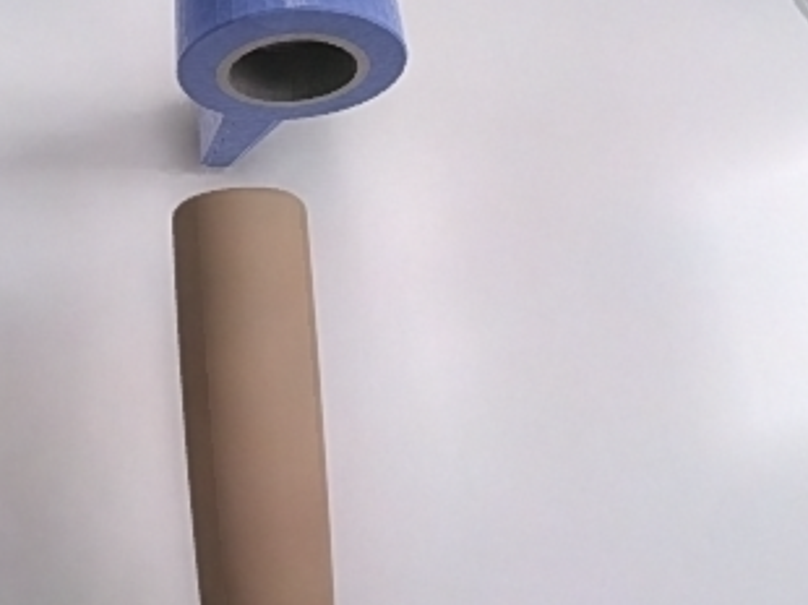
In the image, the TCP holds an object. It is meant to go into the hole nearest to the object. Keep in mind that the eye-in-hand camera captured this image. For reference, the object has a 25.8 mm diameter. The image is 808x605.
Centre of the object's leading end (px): x=238, y=202
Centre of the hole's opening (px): x=293, y=73
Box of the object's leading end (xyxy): [173, 182, 304, 217]
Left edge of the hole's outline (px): x=227, y=79

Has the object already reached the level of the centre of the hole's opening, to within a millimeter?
No
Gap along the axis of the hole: 27 mm
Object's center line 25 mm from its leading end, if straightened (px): x=247, y=332
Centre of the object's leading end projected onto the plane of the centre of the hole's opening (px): x=230, y=77

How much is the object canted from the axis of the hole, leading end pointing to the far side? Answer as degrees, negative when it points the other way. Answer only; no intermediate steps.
-2

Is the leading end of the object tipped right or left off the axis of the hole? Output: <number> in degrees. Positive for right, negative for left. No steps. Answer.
0
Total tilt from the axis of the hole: 2 deg
